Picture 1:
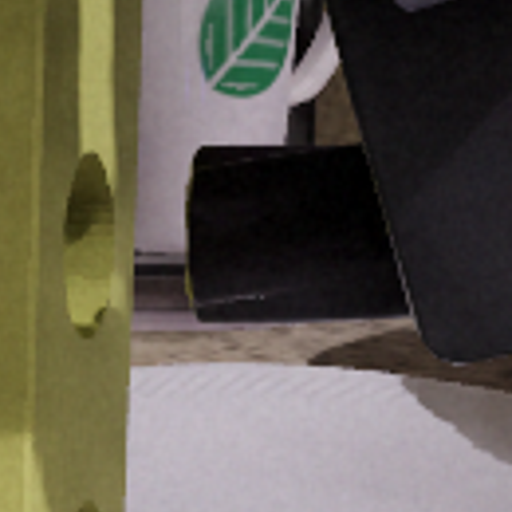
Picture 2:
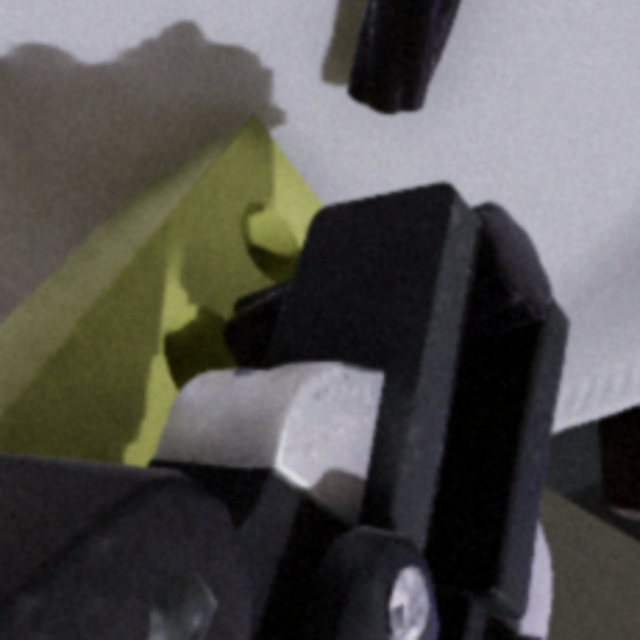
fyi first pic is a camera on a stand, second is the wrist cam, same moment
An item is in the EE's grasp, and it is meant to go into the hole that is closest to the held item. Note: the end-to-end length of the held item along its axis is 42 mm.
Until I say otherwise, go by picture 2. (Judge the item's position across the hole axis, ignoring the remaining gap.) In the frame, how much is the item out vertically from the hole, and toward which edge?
2 mm, toward the bottom edge

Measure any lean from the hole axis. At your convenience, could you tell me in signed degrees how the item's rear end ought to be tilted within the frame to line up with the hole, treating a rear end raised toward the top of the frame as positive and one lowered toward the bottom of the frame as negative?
+4°

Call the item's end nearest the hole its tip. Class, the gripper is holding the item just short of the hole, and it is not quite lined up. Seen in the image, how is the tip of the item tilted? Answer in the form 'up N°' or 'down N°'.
up 4°

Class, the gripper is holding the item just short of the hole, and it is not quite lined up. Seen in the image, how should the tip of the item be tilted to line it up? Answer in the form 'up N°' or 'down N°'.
down 4°
